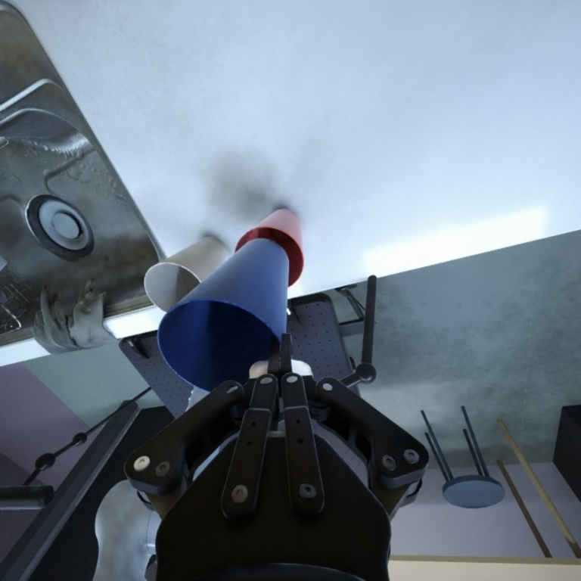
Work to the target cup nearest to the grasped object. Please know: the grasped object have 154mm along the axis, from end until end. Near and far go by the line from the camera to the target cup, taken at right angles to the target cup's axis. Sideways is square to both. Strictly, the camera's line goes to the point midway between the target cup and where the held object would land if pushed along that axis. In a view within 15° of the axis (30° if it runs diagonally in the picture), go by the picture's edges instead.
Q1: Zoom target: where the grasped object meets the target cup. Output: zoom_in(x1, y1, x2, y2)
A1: zoom_in(160, 150, 370, 360)
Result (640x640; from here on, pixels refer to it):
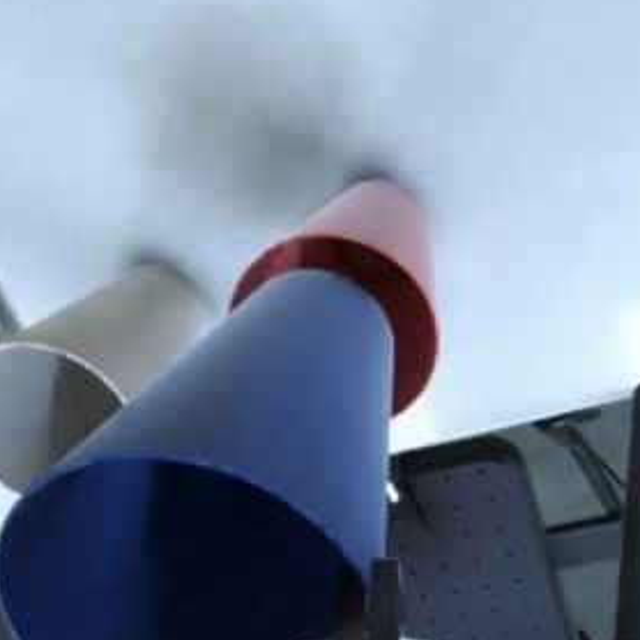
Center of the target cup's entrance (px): [332, 339]
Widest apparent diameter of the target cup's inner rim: 211 px
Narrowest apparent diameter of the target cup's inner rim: 187 px
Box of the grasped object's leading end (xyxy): [243, 268, 393, 407]
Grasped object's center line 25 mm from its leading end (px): [304, 369]
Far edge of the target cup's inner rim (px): [294, 419]
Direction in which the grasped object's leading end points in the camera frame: [0.12, -0.51, 0.85]
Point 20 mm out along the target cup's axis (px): [323, 359]
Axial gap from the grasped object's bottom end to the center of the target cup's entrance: 26.1 mm
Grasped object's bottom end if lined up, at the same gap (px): [320, 366]
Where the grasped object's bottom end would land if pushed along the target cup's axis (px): [330, 315]
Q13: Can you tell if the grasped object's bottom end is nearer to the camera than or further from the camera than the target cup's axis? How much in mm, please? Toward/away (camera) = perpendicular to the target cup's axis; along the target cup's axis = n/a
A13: 9.4 mm nearer
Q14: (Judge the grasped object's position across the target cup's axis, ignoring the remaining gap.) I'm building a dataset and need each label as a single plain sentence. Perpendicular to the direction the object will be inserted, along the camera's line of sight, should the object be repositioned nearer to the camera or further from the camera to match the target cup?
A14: It should be repositioned further from the camera.
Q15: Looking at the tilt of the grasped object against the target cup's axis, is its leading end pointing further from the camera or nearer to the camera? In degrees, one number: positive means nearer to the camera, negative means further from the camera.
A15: 0
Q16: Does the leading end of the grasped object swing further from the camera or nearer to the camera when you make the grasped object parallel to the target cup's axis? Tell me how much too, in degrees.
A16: 0 degrees
